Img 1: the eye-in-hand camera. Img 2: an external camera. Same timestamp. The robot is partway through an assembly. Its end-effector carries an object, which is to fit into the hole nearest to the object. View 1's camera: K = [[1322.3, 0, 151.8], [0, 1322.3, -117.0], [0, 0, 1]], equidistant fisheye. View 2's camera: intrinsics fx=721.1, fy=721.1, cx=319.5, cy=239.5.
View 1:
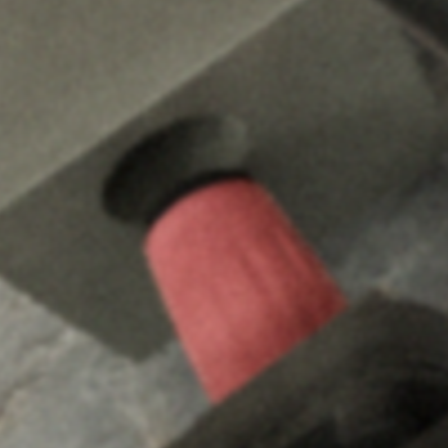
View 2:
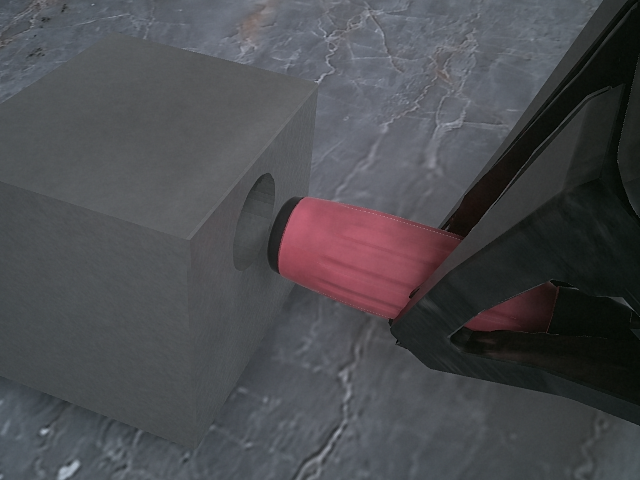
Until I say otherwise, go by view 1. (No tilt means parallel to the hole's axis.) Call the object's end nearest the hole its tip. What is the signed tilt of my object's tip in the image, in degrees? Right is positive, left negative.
2°

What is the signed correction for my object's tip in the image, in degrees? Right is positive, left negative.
-2°

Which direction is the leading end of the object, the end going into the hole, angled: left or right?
right
